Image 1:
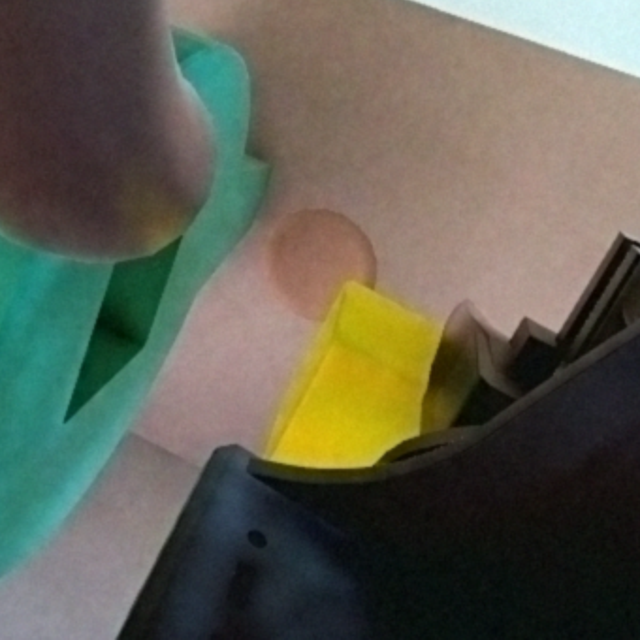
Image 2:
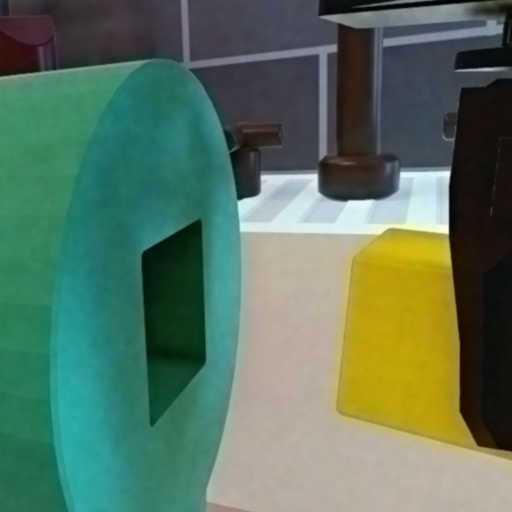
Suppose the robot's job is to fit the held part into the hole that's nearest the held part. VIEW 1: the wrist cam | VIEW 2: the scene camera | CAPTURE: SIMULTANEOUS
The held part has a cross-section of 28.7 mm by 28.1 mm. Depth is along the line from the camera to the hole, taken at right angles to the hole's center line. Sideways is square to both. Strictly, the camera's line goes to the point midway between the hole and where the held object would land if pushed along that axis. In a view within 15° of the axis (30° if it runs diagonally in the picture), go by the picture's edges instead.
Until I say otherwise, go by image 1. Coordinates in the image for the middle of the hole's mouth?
(134, 302)

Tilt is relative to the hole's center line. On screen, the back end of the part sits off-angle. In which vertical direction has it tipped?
Down

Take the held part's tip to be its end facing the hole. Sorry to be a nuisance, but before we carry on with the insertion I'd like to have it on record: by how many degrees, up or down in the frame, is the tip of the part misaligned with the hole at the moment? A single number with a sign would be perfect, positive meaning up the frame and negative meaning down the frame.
+3.3°

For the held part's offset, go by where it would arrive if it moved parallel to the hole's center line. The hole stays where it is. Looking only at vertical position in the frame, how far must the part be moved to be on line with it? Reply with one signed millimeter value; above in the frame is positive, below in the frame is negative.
-2 mm

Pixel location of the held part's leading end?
(303, 373)

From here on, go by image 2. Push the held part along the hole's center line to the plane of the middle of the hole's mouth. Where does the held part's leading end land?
(182, 300)

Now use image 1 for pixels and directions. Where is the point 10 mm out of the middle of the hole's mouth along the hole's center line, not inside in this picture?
(182, 326)

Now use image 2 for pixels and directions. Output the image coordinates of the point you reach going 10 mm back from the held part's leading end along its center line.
(424, 325)

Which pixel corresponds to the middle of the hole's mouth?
(177, 315)

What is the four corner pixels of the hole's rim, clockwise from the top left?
(140, 252), (201, 217), (206, 362), (150, 429)

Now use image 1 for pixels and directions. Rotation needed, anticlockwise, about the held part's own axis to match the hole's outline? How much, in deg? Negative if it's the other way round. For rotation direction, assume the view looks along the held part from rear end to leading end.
1.6

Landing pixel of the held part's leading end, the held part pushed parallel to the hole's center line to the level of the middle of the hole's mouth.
(134, 291)

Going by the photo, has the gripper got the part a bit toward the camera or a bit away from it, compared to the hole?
A bit toward the camera, 3 mm.

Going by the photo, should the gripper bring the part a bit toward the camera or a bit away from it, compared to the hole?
A bit away from the camera, 3 mm.

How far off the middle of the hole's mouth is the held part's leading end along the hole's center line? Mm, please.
34 mm

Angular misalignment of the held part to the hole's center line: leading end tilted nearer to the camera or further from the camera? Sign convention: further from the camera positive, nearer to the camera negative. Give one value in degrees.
-7.0

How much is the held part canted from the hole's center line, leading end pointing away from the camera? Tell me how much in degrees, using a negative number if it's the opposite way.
-7.0

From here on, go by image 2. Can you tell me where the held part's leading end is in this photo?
(361, 314)
